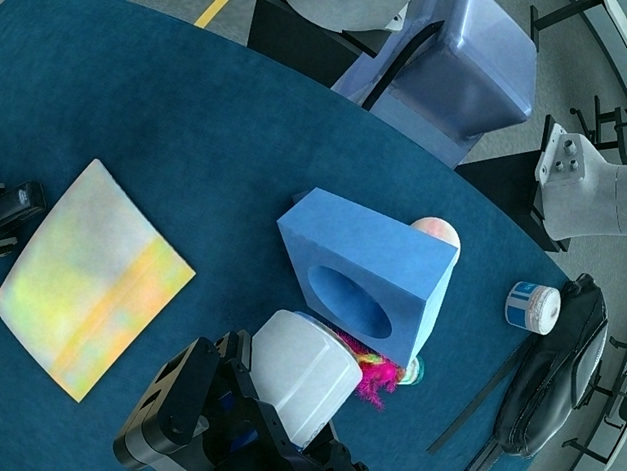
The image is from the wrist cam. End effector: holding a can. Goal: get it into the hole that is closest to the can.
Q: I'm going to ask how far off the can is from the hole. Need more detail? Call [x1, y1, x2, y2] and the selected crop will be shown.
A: [210, 210, 430, 430]
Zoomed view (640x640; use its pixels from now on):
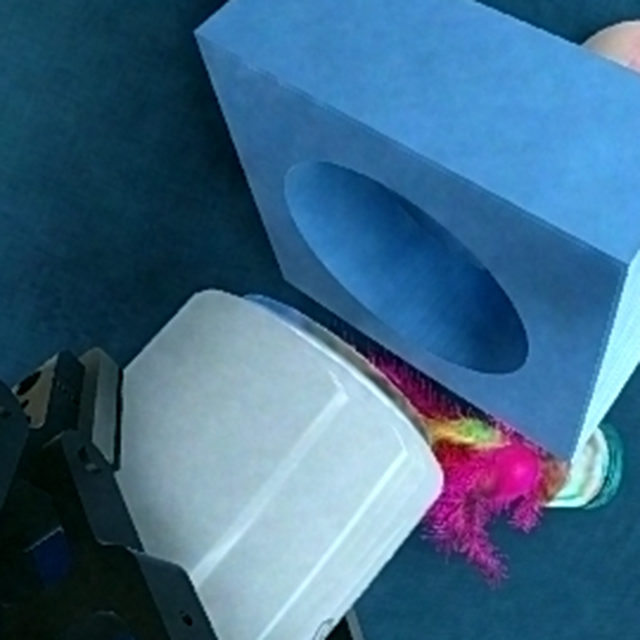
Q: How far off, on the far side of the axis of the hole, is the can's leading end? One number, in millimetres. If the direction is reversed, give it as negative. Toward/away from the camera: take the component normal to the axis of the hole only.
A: -10.6
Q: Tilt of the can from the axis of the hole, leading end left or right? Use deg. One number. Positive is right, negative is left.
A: -2
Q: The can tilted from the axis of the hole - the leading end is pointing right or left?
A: left
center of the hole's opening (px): (400, 274)
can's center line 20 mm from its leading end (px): (275, 444)
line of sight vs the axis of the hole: 69°
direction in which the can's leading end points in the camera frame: [0.63, -0.64, 0.44]
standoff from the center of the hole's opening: 30.2 mm
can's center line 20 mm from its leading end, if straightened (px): (273, 442)
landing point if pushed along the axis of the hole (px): (421, 271)
